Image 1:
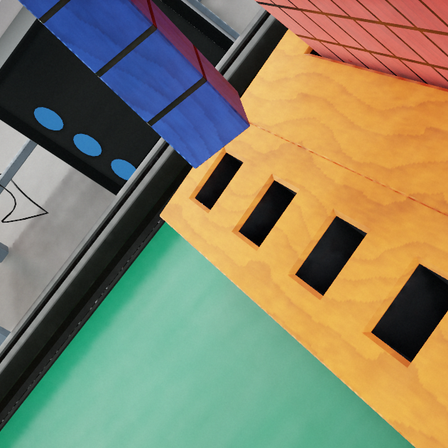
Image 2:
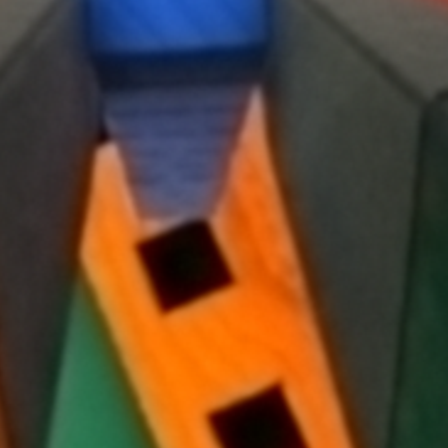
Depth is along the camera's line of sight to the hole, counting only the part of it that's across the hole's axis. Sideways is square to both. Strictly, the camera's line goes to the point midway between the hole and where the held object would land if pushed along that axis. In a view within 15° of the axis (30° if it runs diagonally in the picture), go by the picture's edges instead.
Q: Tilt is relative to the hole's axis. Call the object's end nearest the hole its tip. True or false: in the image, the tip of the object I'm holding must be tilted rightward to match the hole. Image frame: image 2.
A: True
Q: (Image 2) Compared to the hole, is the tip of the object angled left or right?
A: Left.
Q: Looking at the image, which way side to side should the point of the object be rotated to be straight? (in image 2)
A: Right
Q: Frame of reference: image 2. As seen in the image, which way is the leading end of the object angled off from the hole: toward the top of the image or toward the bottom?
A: top
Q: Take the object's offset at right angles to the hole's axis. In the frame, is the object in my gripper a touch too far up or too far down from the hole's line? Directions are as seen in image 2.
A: up
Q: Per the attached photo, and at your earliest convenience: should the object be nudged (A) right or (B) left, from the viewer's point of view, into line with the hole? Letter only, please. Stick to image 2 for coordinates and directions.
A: B
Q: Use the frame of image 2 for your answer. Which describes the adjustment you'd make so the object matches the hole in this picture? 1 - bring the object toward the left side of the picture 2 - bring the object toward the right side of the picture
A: 1
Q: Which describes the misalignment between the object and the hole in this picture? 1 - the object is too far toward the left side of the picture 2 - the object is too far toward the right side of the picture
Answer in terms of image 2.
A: 2
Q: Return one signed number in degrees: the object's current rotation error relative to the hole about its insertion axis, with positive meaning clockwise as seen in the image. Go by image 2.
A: 21
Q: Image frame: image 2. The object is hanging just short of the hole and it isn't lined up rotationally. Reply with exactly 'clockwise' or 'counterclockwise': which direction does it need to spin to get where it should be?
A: counterclockwise
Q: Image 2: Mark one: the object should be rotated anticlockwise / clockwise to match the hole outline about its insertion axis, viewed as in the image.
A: anticlockwise
